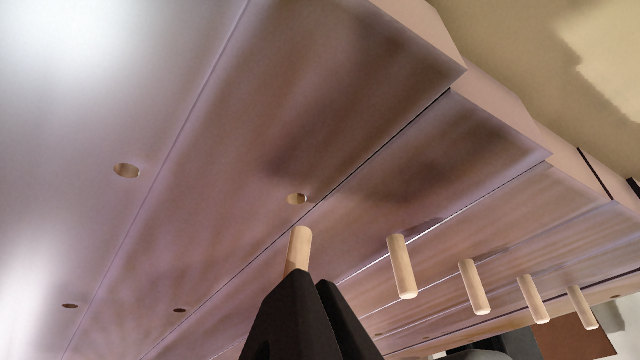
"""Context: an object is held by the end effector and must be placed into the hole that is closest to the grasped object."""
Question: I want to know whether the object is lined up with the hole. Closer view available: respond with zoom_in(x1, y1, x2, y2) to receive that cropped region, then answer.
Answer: zoom_in(220, 170, 350, 300)
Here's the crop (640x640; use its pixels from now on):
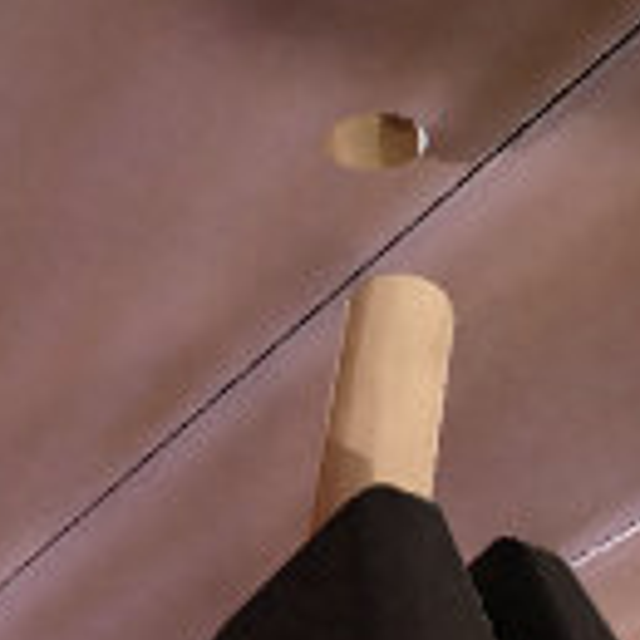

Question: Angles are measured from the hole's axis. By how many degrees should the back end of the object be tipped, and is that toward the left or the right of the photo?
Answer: 11.2°, toward the right.

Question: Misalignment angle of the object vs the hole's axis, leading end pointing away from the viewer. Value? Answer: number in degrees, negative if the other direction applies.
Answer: +2.6

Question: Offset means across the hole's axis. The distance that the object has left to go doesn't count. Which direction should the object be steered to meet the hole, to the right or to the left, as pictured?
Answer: It should be steered to the left.

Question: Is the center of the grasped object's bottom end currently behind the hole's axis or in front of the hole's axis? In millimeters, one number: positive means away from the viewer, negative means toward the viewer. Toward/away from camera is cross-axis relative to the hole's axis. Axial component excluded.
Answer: +3.7

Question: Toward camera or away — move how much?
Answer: 3.7 mm toward the camera.
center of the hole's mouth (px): [376, 142]
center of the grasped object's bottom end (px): [402, 297]
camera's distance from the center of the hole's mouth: 9.7 cm
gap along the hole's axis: 7.4 mm
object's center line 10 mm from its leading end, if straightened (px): [414, 475]
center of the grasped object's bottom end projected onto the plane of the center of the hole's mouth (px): [394, 178]
